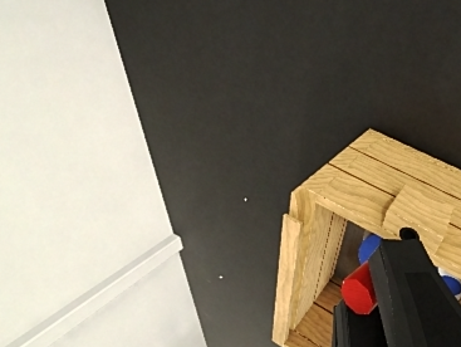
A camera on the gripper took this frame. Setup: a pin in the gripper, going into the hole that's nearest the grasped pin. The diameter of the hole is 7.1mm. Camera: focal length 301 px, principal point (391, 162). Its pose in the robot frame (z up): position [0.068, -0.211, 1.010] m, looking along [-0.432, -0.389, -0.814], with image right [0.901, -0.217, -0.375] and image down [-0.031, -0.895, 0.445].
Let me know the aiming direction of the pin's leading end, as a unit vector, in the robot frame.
[0.13, -0.23, -0.96]

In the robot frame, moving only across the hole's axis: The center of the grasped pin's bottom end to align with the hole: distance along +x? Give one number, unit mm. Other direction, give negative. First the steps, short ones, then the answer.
Move right ≈ -3.5 mm, along [0.86, -0.52, 0.00]
Move to the far side ≈ 0.1 mm, along [-0.52, -0.86, 0.00]
x: -3.5 × 0.86 + 0.1 × -0.52 = -3.1 mm
So: -3.1

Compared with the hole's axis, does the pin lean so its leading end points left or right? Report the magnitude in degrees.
Right, 13°

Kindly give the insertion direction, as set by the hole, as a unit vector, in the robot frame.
[0.00, 0.00, -1.00]

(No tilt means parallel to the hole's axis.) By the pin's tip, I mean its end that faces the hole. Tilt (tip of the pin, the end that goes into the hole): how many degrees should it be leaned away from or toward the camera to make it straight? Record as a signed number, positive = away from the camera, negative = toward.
-8°

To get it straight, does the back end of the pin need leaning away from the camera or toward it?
Away from the camera
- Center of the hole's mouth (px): (409, 235)
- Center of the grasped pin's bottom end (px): (414, 241)
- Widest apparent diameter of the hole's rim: 15 px
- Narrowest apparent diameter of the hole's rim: 10 px
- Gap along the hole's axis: 1.9 mm
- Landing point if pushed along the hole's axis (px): (415, 239)
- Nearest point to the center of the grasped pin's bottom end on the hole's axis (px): (407, 238)
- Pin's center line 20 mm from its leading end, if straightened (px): (400, 271)
